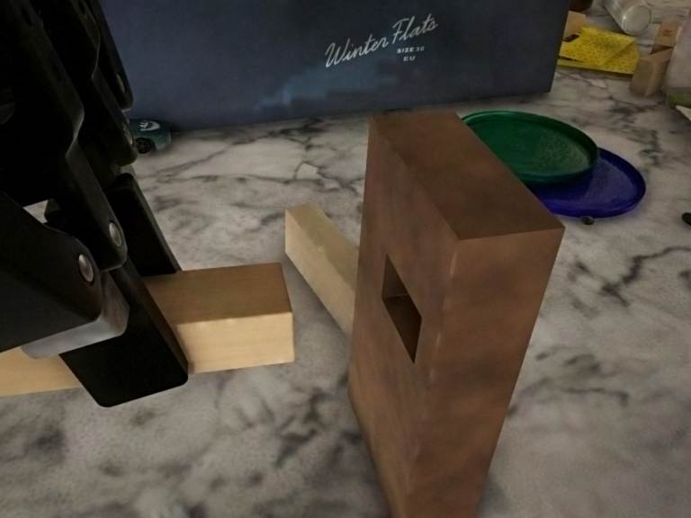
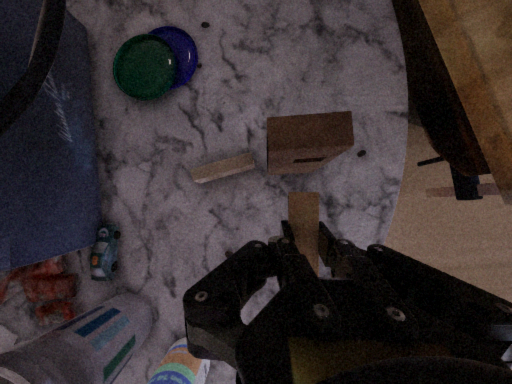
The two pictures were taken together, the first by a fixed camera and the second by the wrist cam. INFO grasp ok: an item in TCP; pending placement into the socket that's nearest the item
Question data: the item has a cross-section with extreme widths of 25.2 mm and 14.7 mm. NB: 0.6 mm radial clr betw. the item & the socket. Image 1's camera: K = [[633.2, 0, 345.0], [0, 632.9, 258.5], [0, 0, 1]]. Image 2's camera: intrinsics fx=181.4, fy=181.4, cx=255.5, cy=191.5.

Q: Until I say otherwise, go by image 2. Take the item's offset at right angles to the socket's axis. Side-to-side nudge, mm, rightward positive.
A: 6.7 mm

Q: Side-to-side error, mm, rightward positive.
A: -6.7 mm

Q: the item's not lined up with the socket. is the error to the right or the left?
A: to the left

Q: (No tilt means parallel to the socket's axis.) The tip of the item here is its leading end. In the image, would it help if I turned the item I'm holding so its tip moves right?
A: No
